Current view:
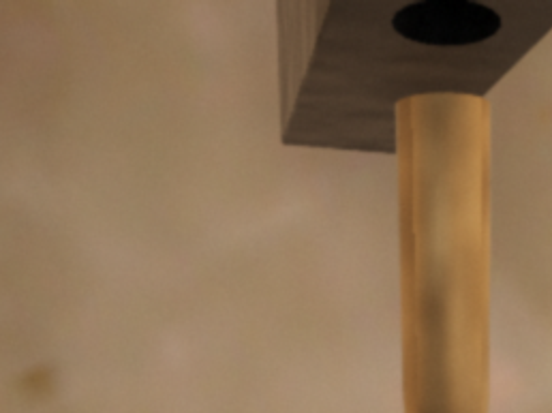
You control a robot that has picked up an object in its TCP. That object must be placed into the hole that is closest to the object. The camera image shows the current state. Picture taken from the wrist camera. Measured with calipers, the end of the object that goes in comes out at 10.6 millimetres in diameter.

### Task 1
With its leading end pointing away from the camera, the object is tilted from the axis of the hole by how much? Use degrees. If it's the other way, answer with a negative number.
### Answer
-5

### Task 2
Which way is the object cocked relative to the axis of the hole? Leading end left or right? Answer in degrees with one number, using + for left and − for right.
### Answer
1

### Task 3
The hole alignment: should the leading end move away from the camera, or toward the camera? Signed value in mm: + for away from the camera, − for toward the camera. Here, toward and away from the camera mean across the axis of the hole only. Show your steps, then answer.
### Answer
Leading end at x=443, y=104, hole at x=446, y=23
Gap along the axis ≈ 7.3 mm
Pushed straight in, it lands at x=443, y=34
Its miss has a component of 10.9 px away from the camera
Scale that way ≈ 3.84 px/mm
Offset = 10.9 / 3.84 = 2.8 mm
Answer: -2.8
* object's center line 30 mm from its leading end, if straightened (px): x=443, y=374
